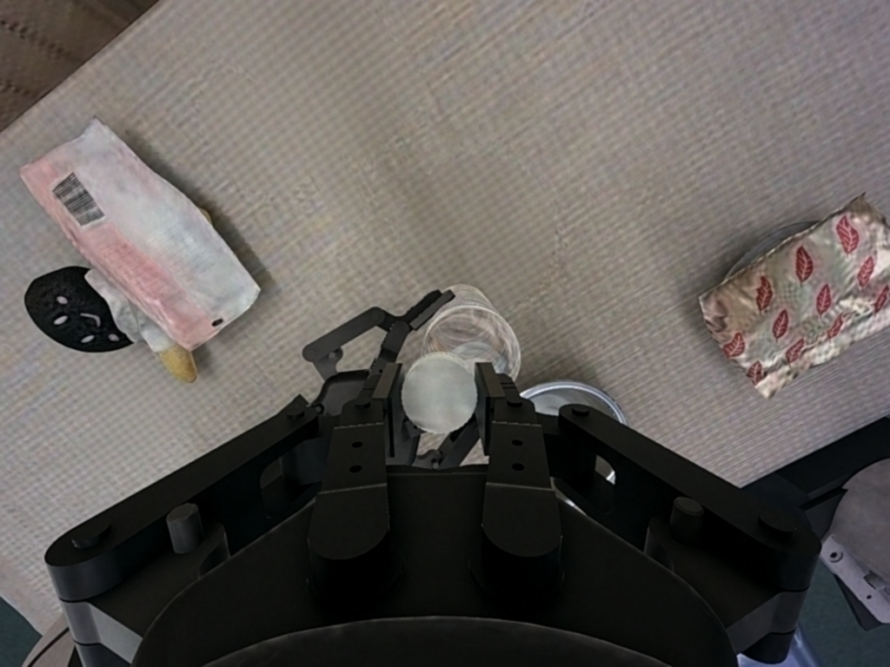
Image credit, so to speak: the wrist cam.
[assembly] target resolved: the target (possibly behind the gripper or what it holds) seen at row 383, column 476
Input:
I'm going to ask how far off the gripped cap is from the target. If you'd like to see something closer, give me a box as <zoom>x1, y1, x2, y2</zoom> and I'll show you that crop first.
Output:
<zoom>340, 270, 560, 490</zoom>
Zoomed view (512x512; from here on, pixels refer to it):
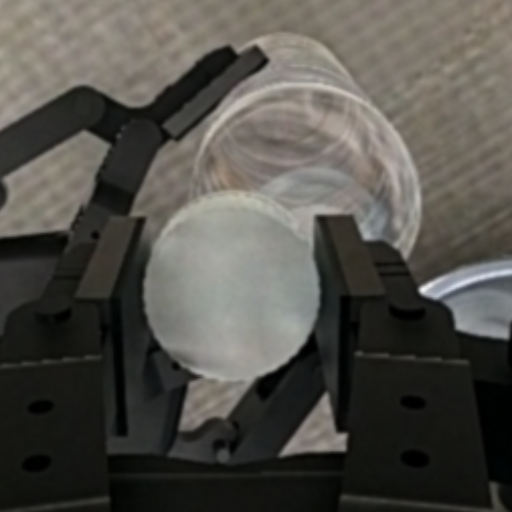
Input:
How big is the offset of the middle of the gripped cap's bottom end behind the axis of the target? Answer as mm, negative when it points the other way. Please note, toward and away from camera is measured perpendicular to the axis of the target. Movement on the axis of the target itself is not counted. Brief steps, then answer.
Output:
Leading end at (232, 273), target at (317, 264)
Gap along the axis ≈ 10.2 mm
Pushed straight on, it lands at (233, 254)
Its miss has a component of 16.4 px toward the viewer
Scale that way ≈ 4.82 px/mm
Offset = 16.4 / 4.82 = 3.4 mm
So: -3.4
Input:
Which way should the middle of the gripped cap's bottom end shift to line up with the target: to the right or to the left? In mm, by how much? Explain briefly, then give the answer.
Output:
Leading end at (232, 273), target at (317, 264)
Gap along the axis ≈ 10.2 mm
Pushed straight on, it lands at (233, 254)
Its miss has a component of 82.6 px to the left
Scale that way ≈ 5.08 px/mm
Offset = 82.6 / 5.08 = 16.3 mm
So: Right, 16.3 mm
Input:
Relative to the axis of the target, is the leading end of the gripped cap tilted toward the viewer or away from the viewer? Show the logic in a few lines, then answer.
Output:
If it were straight, the gripped cap would be seen about 21° from end-on
It's seen about 13° from end-on
Its tail end leans 21 - 13 = 8° toward the viewer, so its leading end points away from the viewer
So: Away
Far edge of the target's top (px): (321, 324)
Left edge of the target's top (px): (253, 269)
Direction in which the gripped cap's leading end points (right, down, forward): [0.01, -0.09, 1.00]
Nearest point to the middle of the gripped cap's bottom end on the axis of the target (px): (321, 283)
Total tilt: 8°
